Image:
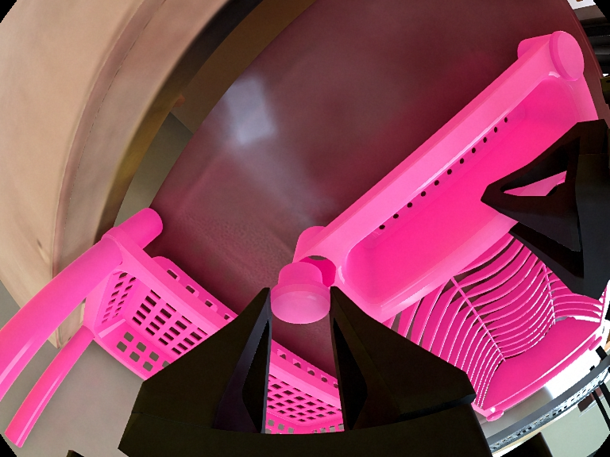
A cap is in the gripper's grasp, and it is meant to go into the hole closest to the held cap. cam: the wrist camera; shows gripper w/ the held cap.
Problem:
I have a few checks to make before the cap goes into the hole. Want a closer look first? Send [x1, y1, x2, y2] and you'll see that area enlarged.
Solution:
[260, 230, 370, 340]
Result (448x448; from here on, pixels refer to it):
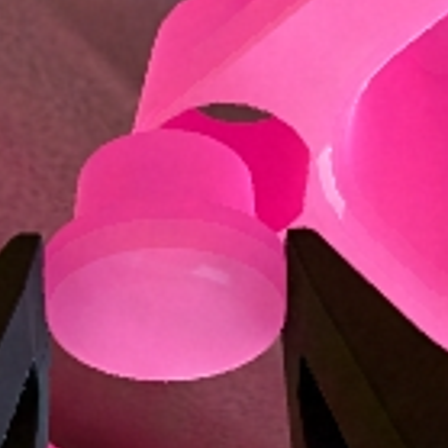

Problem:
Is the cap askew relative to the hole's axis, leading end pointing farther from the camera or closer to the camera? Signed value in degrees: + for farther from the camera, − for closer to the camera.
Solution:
-10

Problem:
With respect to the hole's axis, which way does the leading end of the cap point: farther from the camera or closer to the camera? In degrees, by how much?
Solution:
10 deg closer

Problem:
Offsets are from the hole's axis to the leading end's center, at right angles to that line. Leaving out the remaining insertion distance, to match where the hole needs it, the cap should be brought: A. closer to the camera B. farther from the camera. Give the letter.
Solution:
B

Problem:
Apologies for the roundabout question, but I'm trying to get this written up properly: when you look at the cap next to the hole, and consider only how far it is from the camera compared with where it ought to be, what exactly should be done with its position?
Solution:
Move it farther from the camera

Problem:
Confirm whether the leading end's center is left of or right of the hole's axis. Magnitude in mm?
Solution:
8.0 mm left

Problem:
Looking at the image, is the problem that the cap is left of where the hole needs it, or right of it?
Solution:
It's left of it.

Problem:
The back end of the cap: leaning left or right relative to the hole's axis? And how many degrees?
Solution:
7 deg right

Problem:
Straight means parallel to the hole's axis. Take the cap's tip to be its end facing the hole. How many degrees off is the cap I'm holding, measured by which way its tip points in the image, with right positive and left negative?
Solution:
-7°
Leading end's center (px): (164, 190)
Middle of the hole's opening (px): (228, 176)
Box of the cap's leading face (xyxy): [78, 129, 252, 244]
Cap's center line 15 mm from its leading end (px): (165, 285)
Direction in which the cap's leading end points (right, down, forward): [-0.02, -0.61, 0.79]
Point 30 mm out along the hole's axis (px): (212, 333)
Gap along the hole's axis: 9.0 mm
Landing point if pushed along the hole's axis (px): (172, 149)
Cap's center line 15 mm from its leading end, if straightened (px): (150, 268)
